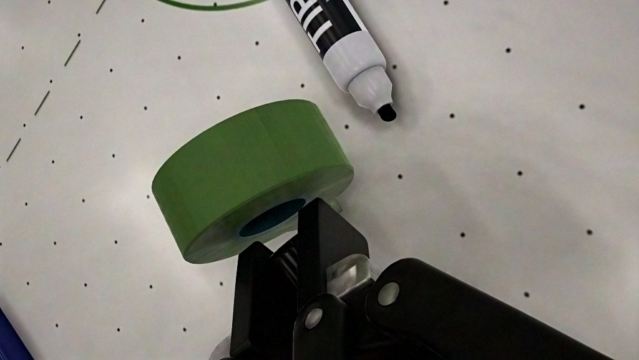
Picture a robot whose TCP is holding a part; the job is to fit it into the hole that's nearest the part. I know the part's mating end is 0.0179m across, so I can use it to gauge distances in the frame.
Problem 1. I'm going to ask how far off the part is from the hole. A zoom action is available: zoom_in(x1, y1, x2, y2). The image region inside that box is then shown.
zoom_in(210, 170, 350, 310)
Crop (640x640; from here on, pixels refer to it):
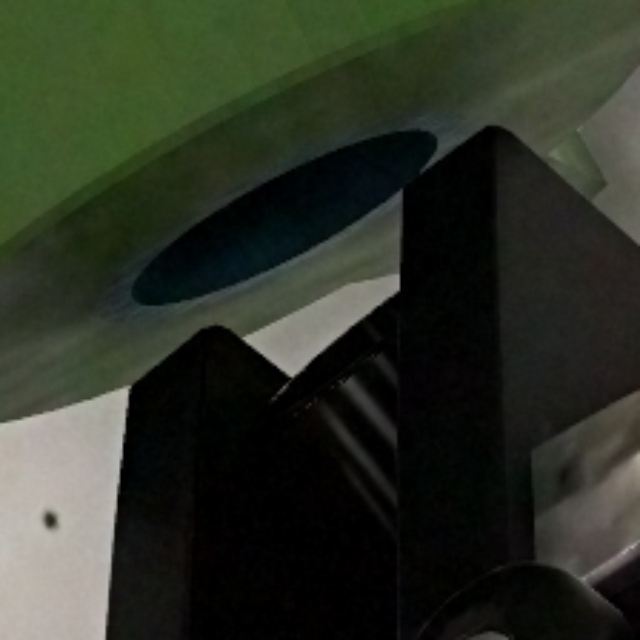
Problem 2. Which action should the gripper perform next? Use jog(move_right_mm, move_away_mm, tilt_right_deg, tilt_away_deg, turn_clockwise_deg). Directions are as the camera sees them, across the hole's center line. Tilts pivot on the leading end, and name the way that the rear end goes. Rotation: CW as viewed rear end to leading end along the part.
jog(-0.2, -0.1, -11, -18, 0)
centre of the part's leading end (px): [354, 343]
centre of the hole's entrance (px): [286, 219]
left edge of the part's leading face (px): [247, 430]
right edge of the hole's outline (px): [437, 139]
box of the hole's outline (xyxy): [132, 129, 438, 305]
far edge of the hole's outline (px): [304, 252]
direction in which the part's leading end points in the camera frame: [-0.62, -0.78, -0.07]
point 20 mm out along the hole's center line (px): [445, 520]
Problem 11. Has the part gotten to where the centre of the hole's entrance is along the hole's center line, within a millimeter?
no
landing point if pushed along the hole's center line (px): [289, 218]
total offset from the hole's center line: 0 mm
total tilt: 21 degrees
